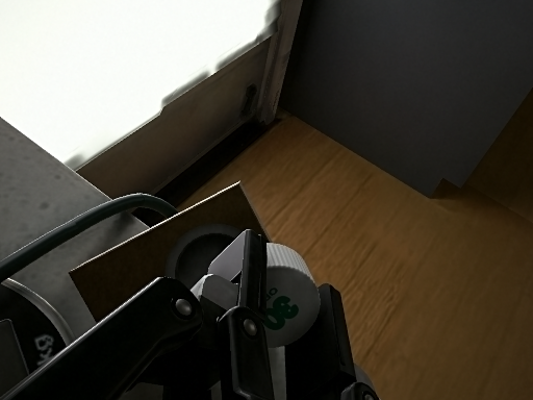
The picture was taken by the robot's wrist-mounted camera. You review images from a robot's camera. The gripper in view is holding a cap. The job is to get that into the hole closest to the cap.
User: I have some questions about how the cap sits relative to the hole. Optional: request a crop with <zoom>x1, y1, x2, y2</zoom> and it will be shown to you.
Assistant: <zoom>120, 130, 390, 400</zoom>
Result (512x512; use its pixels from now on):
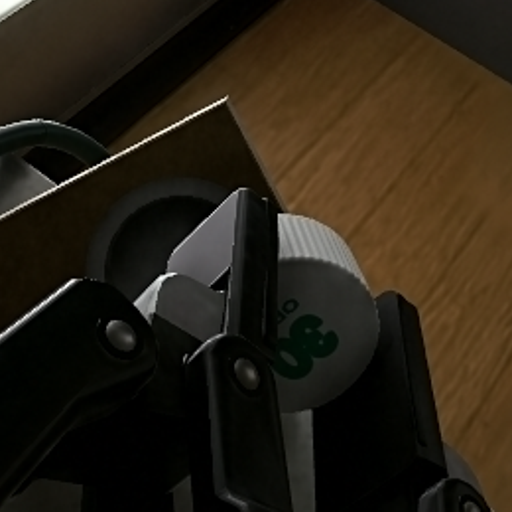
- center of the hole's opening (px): (181, 272)
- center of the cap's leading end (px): (275, 290)
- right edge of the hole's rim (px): (258, 272)
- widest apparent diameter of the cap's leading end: 170 px
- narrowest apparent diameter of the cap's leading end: 146 px
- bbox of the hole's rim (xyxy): [104, 195, 258, 348]
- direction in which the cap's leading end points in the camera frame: [-0.17, -0.36, 0.92]
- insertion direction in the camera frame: [-0.02, -0.08, 1.00]
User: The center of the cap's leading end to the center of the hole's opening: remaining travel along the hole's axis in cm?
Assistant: Can't tell exactly from nearly end-on: probably 2.7 to 4.9 cm. A side view would help.
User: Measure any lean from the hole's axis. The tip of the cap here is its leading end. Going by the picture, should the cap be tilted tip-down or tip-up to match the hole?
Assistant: tip-down
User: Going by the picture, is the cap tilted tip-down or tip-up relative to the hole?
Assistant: tip-up
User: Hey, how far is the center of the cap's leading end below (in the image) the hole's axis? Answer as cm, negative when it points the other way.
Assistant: -0.4
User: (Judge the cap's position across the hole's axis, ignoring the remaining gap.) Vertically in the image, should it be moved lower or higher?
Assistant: Lower
